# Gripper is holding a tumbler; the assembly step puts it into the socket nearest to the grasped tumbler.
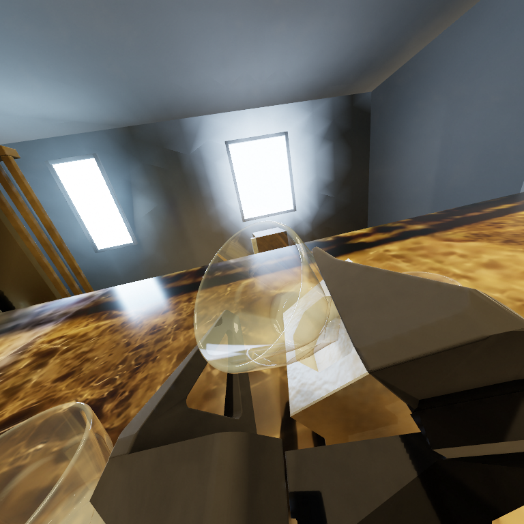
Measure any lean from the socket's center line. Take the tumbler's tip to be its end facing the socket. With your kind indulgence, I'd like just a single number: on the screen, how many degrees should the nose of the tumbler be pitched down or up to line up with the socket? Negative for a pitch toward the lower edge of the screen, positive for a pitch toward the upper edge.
-7°

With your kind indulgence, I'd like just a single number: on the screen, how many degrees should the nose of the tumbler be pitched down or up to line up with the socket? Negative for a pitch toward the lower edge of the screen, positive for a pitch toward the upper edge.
-7°

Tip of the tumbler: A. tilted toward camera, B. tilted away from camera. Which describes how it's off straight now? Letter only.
B

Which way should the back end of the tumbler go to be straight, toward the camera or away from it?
Away from the camera, by 31°.

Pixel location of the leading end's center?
(305, 314)

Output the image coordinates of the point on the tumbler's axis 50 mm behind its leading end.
(272, 298)

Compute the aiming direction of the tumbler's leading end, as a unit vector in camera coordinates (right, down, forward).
[0.62, 0.41, 0.67]

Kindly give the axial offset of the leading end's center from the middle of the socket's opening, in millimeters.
21 mm

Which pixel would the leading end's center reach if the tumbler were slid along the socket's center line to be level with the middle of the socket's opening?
(322, 327)

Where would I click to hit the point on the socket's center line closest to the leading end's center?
(305, 314)
